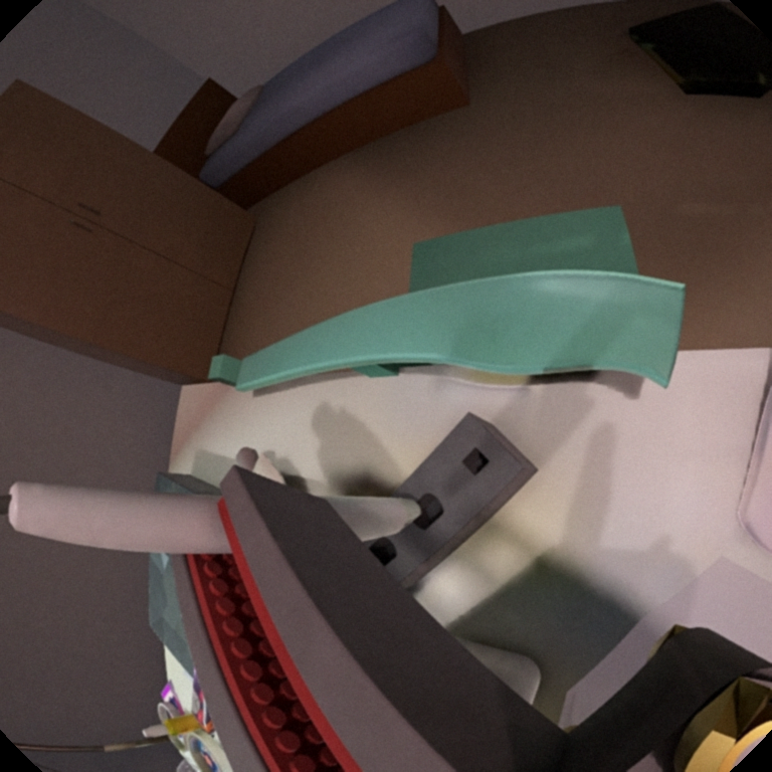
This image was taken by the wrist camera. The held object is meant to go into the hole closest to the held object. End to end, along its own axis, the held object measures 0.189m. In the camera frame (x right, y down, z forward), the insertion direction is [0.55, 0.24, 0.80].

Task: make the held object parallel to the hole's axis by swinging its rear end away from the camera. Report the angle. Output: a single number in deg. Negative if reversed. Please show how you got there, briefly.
Leading end at (411, 513)
50 mm back along its center line: (355, 519)
If it were straight, that would be at (331, 521)
The difference has a component of 21.8 px toward the camera
At about 2.55 px/mm, that's 21.8 / 2.55 = 8.5 mm
Its rear end leans asin(8.5 / 50) = 10° that way, so its leading end points away from the camera
Answer: 10
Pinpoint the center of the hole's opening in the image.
(425, 511)
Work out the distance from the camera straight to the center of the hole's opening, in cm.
16.4 cm
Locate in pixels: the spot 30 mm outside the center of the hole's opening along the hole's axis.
(390, 515)
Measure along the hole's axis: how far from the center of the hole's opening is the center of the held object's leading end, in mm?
12.5 mm
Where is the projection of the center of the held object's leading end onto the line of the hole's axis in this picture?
(412, 513)
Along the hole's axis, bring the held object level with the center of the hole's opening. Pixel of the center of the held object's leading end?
(425, 511)
